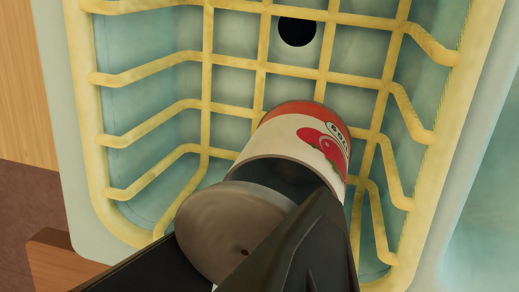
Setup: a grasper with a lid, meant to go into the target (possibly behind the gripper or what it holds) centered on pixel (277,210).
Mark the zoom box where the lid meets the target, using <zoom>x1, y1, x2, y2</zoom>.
<zoom>100, 12, 380, 292</zoom>
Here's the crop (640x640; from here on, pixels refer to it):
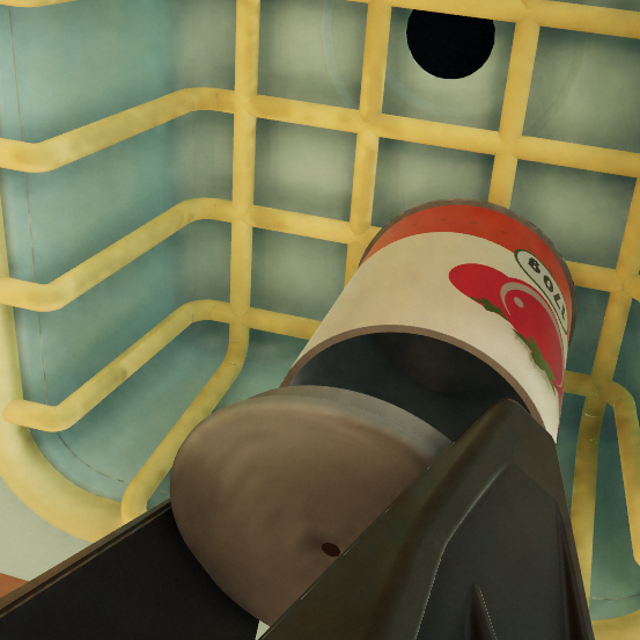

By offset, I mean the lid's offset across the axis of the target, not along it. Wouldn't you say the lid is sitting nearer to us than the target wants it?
Yes

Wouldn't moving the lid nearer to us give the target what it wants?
No

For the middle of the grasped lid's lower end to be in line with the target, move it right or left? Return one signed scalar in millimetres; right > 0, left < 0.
4

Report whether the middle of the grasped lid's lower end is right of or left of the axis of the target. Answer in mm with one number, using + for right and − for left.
-4

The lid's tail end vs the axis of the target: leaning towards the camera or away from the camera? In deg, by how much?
9 degrees away

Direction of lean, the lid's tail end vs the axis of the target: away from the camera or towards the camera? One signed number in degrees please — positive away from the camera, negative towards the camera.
9

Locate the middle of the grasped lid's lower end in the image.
(350, 507)

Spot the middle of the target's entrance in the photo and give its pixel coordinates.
(406, 453)

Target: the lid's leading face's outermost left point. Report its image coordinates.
(210, 445)

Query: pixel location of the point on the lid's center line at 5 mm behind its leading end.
(337, 535)

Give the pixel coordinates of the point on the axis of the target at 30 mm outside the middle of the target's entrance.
(355, 587)

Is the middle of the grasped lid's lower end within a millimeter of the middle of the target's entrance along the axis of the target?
No

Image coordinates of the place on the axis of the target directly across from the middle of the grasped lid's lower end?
(372, 542)

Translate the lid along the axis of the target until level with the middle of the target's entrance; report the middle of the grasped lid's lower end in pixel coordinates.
(387, 421)
